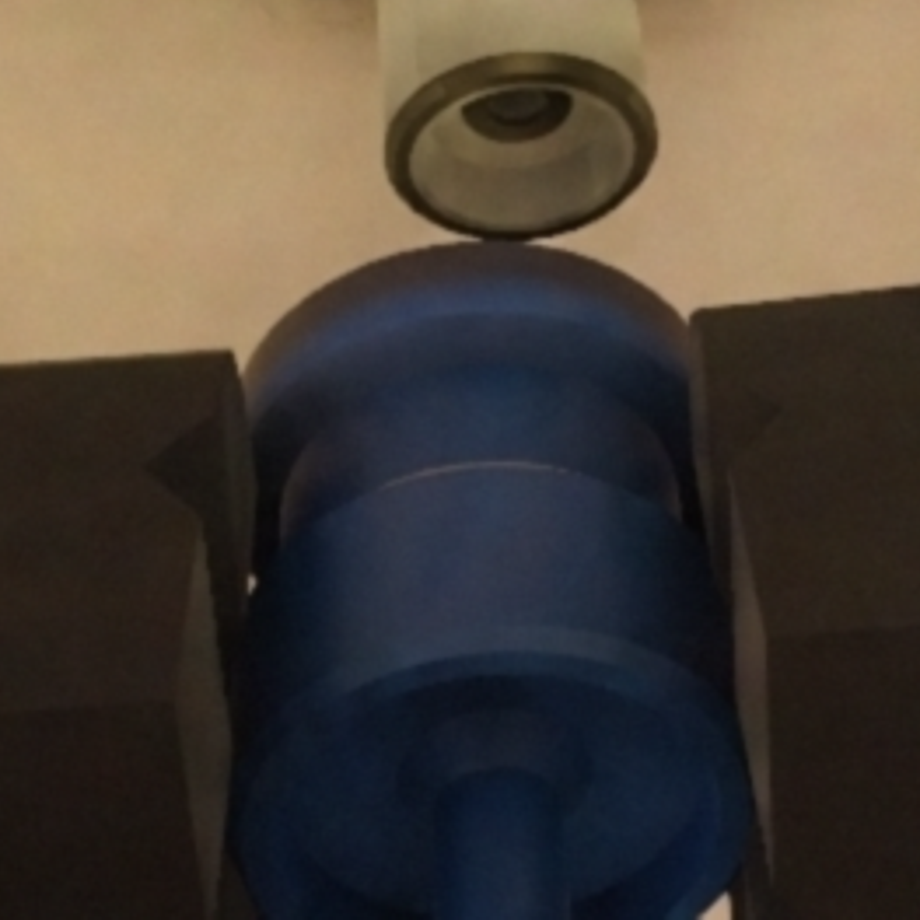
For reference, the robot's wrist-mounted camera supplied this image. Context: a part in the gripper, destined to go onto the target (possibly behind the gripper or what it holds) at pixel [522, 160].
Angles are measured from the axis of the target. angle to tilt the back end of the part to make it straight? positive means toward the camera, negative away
-13°
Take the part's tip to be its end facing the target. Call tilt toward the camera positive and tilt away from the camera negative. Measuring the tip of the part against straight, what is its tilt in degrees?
-13°
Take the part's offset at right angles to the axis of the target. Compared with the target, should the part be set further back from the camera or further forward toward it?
Further forward
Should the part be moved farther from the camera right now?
No
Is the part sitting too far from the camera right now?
Yes
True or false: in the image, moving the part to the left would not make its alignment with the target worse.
False
